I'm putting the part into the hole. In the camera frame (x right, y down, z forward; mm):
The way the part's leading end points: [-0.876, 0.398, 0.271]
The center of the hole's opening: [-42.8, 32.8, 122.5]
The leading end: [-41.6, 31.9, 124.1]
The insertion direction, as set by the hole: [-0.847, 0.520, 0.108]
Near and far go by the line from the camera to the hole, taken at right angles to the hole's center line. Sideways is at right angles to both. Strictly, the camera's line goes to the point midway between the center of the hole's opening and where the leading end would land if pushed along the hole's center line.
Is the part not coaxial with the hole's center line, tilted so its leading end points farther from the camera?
Yes
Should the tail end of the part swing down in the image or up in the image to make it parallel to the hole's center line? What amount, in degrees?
Up, 7 deg
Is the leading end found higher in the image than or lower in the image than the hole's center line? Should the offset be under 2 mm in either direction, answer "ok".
ok
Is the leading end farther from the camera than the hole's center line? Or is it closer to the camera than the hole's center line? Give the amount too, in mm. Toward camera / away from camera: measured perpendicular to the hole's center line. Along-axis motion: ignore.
Farther, 2 mm
